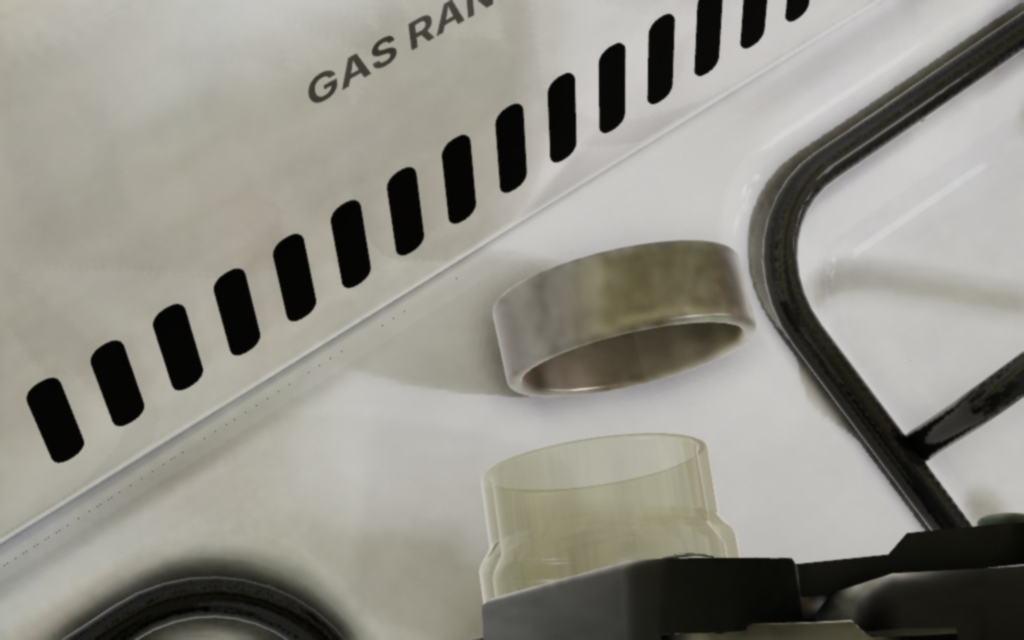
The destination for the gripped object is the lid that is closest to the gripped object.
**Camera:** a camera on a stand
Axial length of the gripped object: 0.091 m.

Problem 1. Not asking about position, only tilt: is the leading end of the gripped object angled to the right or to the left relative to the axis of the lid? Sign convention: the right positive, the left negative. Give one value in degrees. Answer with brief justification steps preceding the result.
Leading end at (594, 463)
10 mm back along its center line: (603, 522)
If it were straight, that would be at (607, 521)
The difference has a component of 4.2 px to the left
At about 6.09 px/mm, that's 4.2 / 6.09 = 0.7 mm
Its back end leans asin(0.7 / 10) = 4° that way, so its leading end points to the right
Final answer: 4
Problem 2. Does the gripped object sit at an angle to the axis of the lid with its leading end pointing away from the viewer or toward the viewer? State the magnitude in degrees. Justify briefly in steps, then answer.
If it were straight, the gripped object would be seen about 80° from end-on
It's seen about 78° from end-on
Its back end leans 80 - 78 = 2° toward the viewer, so its leading end points away from the viewer
Final answer: Away, 2°
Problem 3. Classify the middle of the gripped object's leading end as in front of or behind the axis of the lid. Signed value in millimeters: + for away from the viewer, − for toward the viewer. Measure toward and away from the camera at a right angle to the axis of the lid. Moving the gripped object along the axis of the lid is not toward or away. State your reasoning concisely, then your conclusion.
Leading end at (594, 463), lid at (632, 360)
Gap along the axis ≈ 17.0 mm
Pushed straight in, it lands at (572, 365)
Its miss has a component of 7.9 px toward the viewer
Scale that way ≈ 1.31 px/mm
Offset = 7.9 / 1.31 = 6.0 mm
Final answer: -6.0
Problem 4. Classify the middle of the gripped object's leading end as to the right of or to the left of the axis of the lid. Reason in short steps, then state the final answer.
Leading end at (594, 463), lid at (632, 360)
Gap along the axis ≈ 17.0 mm
Pushed straight in, it lands at (572, 365)
Its miss has a component of 60.4 px to the left
Scale that way ≈ 5.91 px/mm
Offset = 60.4 / 5.91 = 10.2 mm
Final answer: Left
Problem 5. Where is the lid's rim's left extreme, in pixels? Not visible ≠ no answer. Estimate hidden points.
(521, 385)
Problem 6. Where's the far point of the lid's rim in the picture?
(636, 383)
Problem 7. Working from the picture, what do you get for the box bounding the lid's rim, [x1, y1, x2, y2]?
[521, 323, 743, 393]
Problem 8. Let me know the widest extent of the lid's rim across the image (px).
227 px
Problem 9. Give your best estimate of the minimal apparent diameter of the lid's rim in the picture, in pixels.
50 px
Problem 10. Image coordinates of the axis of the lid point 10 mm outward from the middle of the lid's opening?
(645, 416)
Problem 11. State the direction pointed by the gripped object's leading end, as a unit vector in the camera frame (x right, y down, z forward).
[-0.14, -0.95, 0.29]
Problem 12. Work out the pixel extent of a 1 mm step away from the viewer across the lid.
1.3
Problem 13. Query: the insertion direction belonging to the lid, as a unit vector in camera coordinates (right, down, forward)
[-0.21, -0.94, 0.25]
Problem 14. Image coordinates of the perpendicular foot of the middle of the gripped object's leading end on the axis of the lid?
(655, 455)
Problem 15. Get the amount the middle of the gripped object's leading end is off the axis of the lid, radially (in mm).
11.9 mm
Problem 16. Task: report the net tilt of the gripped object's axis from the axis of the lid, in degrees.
5°
